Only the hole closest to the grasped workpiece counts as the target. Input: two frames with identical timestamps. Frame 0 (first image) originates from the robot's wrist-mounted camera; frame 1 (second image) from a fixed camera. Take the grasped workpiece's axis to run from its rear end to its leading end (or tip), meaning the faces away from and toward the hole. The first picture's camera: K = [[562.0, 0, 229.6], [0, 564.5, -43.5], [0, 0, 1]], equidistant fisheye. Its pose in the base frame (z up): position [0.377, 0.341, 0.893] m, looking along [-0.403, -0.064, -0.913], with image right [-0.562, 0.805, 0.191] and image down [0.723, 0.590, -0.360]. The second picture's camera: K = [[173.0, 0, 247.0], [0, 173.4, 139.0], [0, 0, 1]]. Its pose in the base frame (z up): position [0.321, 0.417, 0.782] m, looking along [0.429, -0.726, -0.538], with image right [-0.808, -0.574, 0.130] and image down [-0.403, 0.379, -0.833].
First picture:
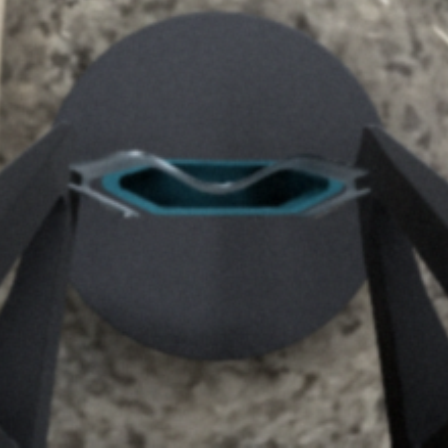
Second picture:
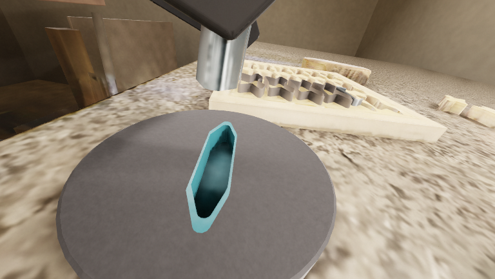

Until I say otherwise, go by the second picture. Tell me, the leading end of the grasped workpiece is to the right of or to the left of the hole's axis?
right
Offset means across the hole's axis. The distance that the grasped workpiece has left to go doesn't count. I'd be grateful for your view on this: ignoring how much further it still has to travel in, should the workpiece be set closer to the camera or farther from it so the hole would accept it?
closer
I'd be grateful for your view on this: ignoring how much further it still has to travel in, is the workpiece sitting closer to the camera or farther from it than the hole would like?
farther
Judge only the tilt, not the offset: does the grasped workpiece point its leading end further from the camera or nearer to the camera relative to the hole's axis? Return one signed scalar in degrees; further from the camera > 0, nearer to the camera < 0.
-9
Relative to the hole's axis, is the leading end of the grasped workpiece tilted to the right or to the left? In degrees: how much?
left, 6°
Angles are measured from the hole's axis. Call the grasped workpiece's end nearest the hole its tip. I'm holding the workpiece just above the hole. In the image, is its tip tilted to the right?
No
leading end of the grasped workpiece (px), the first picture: (217, 192)
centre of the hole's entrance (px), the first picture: (227, 187)
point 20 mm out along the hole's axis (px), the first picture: (242, 190)
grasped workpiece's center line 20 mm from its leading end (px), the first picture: (218, 187)
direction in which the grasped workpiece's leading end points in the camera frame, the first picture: [-0.03, 0.45, 0.89]
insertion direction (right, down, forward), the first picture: [-0.19, 0.36, 0.91]
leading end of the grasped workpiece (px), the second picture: (223, 79)
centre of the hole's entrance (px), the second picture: (217, 156)
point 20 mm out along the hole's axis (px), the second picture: (219, 117)
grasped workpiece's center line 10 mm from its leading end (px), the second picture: (228, 52)
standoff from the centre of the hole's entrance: 33 mm
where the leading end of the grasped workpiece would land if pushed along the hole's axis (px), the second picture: (220, 145)
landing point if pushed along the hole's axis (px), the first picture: (198, 187)
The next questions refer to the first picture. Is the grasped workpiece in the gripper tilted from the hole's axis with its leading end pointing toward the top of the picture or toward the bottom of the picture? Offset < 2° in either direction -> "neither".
down
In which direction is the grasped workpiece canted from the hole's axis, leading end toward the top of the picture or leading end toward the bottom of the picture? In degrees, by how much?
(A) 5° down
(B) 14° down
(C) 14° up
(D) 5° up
A
